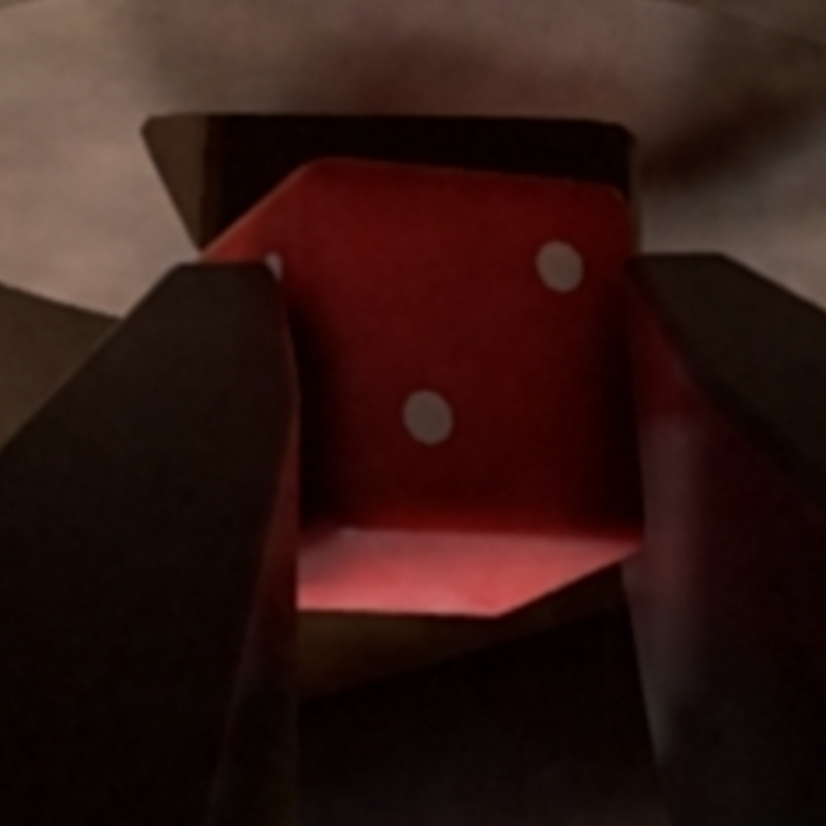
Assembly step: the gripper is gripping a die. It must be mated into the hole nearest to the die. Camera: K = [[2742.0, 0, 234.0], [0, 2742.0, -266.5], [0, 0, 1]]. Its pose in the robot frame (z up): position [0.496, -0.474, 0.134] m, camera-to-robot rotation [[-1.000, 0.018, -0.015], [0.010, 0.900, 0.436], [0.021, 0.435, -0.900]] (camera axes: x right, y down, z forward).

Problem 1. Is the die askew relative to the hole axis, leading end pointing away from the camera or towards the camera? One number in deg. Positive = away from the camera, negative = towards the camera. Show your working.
Leading end at [401, 216]
10 mm back along its center line: [420, 469]
If it were straight, that would be at [392, 470]
The difference has a component of 0.8 px towards the camera
At about 6.13 px/mm, that's 0.8 / 6.13 = 0.1 mm
Its back end leans asin(0.1 / 10) = 1° that way, so its leading end points away from the camera
=> +1
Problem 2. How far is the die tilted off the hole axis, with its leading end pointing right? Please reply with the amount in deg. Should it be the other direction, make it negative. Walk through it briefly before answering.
Leading end at [401, 216]
10 mm back along its center line: [420, 469]
If it were straight, that would be at [392, 470]
The difference has a component of 28.3 px right
At about 26.37 px/mm, that's 28.3 / 26.37 = 1.1 mm
Its back end leans asin(1.1 / 10) = 6° that way, so its leading end points left
=> -6
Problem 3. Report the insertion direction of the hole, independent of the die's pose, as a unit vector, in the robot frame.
[-0.09, -0.59, -0.80]
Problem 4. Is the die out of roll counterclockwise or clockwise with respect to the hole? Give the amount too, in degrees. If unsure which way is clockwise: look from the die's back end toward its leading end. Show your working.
Across its leading end, its midline runs from [237, 201] to [558, 230]
Matched to the hole, that would run from [226, 231] to [577, 201]
So it's rolled about 29° clockwise
=> 29° clockwise
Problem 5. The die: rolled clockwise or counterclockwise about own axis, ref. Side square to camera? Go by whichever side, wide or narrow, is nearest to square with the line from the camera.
clockwise
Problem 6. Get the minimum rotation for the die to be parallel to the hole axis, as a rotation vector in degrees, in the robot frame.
[-1, 5, -4]
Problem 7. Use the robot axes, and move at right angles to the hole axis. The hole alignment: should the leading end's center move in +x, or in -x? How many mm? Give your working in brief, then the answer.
Move right ≈ 0.0 mm, along [-1.00, 0.01, 0.10]
Move away from the camera ≈ 0.4 mm, along [-0.05, 0.81, -0.59]
x: 0.0 × -1.0 + 0.4 × -0.05 = 0.0 mm
=> 0.0 mm
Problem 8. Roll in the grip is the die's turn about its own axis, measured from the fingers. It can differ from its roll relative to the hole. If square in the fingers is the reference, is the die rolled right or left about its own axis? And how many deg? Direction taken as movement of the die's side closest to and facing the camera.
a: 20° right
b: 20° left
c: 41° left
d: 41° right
a
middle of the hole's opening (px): [401, 198]
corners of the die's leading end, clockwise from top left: [174, 258], [307, 139], [642, 172], [481, 283]
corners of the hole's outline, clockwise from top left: [127, 111], [639, 117], [643, 274], [202, 265]
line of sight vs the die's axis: 71°
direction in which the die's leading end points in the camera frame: [-0.04, -0.87, 0.48]
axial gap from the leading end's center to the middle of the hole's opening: 0.9 mm
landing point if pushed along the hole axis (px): [402, 194]
